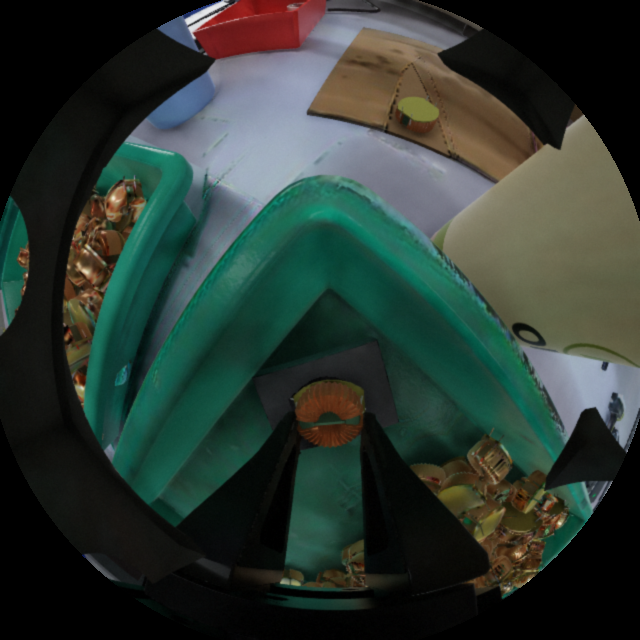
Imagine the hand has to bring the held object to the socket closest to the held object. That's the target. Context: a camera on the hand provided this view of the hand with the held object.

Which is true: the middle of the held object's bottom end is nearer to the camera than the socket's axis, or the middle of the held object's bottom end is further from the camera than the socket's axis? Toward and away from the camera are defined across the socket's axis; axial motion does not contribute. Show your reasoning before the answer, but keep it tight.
Leading end at [329, 405], socket at [327, 406]
Gap along the axis ≈ 4.4 mm
Pushed straight in, it lands at [329, 402]
Its miss has a component of 4.0 px nearer to the camera
Scale that way ≈ 1.83 px/mm
Offset = 4.0 / 1.83 = 2.2 mm
Final answer: nearer

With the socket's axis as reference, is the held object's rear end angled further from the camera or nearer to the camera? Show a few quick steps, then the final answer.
If it were straight, the held object would be seen about 22° from end-on
It's seen about 31° from end-on
Its rear end leans 31 - 22 = 9° further from the camera, so its leading end points nearer to the camera
Final answer: further

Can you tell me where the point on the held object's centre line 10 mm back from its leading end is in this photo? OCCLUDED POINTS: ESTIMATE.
[328, 417]

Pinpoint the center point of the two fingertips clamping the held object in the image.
[330, 421]

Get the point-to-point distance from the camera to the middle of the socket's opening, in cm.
11.7 cm

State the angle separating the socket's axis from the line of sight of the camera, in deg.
23

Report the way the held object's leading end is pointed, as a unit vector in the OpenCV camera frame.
[0.07, -0.18, 0.98]

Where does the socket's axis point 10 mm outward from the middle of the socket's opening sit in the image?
[327, 414]

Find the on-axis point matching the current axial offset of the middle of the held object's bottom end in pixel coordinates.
[327, 409]

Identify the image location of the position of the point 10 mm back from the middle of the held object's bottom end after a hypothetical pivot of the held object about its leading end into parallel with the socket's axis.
[329, 414]

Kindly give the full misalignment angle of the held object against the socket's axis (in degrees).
9
